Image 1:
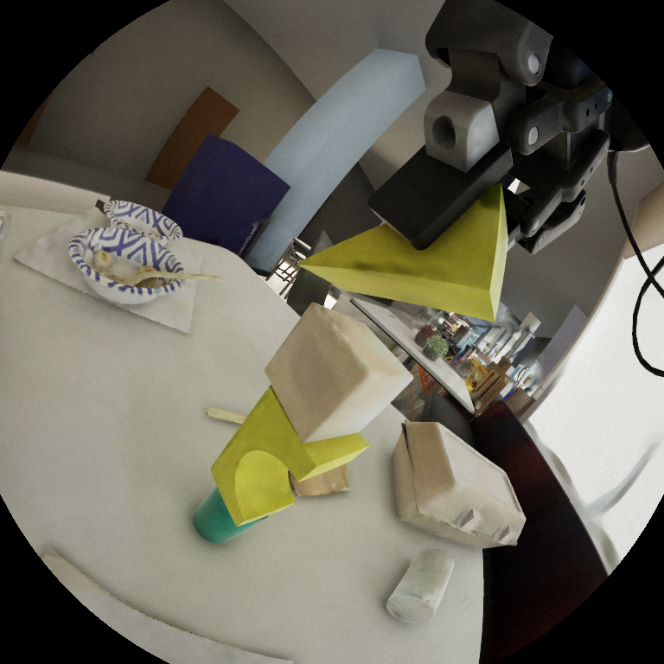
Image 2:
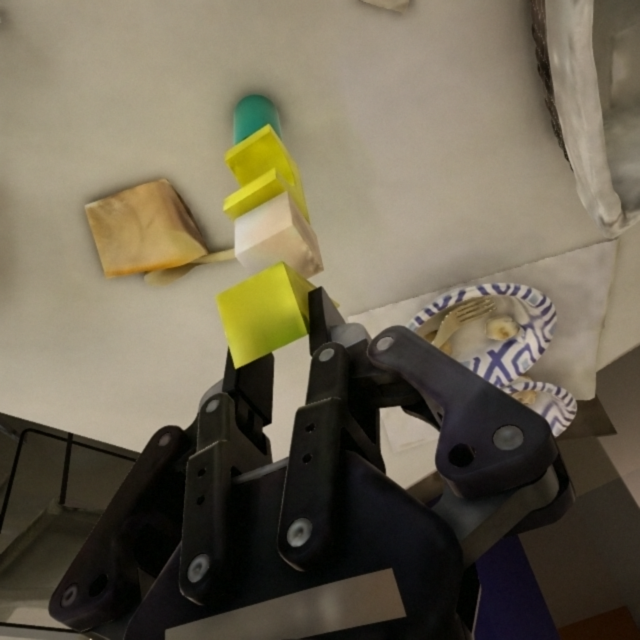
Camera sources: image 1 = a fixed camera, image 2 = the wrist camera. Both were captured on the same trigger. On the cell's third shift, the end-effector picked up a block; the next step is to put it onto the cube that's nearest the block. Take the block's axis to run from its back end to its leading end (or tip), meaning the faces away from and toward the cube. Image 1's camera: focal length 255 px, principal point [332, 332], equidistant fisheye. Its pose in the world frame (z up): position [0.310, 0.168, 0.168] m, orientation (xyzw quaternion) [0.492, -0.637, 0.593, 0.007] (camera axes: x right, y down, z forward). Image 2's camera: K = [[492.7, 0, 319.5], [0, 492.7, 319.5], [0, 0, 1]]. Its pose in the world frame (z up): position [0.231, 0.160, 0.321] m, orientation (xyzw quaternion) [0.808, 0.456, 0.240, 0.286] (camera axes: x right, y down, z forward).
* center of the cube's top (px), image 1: [367, 341]
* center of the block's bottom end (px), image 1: [394, 289]
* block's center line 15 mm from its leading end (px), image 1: [406, 246]
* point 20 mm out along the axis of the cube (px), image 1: [411, 288]
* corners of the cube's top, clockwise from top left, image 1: [310, 299], [364, 322], [415, 378], [371, 373]
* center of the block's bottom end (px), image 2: [284, 300]
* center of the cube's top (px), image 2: [280, 263]
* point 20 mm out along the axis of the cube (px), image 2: [284, 293]
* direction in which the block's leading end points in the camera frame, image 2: [-0.32, -0.88, 0.35]
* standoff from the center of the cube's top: 17 mm
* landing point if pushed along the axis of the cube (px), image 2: [281, 276]
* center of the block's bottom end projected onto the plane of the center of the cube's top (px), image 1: [361, 330]

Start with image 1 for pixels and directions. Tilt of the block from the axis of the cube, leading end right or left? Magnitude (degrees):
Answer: right, 22.4 degrees

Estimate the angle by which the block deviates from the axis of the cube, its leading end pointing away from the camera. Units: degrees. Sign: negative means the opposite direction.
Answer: -14.6

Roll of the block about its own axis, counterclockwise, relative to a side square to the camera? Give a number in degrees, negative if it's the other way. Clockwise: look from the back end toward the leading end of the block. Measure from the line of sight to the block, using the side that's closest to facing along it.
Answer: -29.0

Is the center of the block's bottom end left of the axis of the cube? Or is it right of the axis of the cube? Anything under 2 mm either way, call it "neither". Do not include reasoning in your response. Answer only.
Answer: left

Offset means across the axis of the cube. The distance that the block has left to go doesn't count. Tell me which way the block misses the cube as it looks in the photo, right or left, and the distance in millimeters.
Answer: Left, 3 millimeters

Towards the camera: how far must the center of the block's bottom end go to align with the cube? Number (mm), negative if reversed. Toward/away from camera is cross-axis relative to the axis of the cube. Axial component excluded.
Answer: 6

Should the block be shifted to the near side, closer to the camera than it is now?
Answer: Yes
